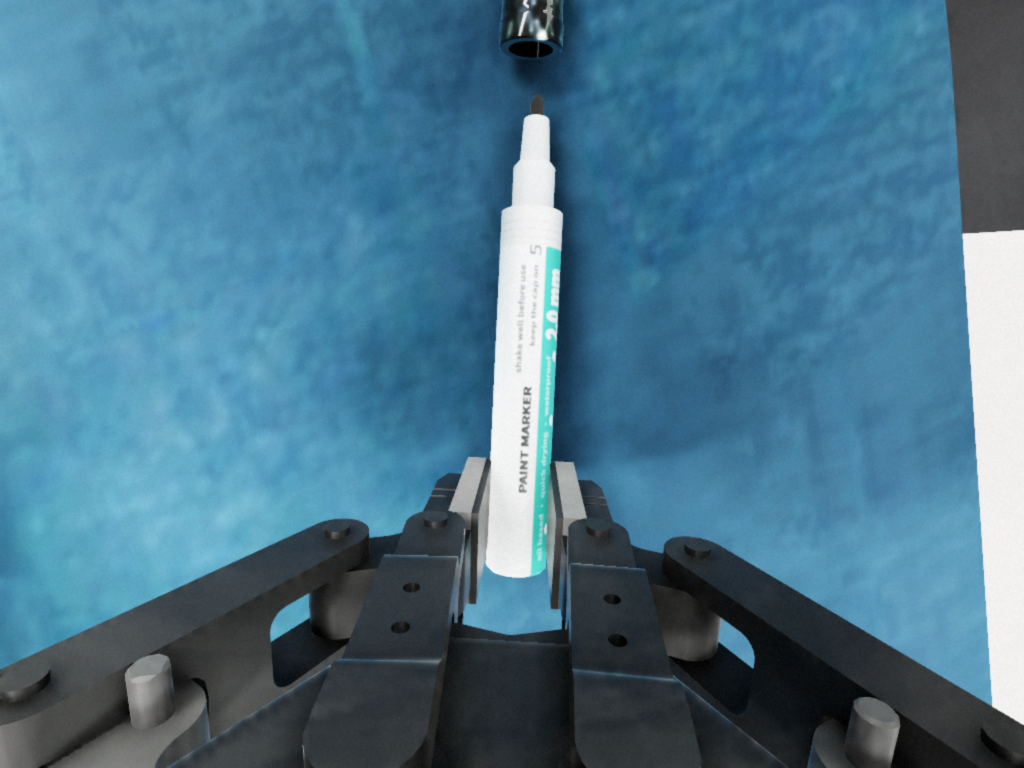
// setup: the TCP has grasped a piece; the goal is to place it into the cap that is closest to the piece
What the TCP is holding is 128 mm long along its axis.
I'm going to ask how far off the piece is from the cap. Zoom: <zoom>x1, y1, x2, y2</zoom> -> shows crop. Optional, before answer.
<zoom>420, 20, 620, 220</zoom>
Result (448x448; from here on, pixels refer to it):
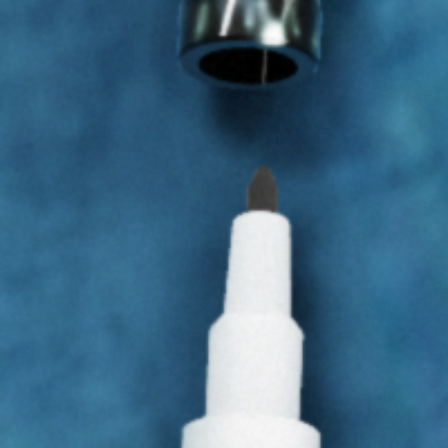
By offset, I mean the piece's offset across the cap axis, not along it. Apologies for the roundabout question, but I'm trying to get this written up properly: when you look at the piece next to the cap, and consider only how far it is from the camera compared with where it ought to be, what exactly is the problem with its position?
It's too far from the camera
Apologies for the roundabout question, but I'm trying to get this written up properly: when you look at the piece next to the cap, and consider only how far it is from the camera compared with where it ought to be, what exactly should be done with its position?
Move it closer to the camera
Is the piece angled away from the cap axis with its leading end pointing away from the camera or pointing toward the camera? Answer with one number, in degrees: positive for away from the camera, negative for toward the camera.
11
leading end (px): (263, 169)
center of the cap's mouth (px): (247, 66)
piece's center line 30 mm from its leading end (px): (252, 421)
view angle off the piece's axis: 64 deg
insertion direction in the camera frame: [0.04, -0.98, -0.22]
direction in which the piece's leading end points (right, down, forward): [0.05, -1.00, -0.02]
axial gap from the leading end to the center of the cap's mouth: 10.3 mm
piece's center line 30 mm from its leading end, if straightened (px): (250, 430)
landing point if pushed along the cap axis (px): (268, 73)
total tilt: 11 deg
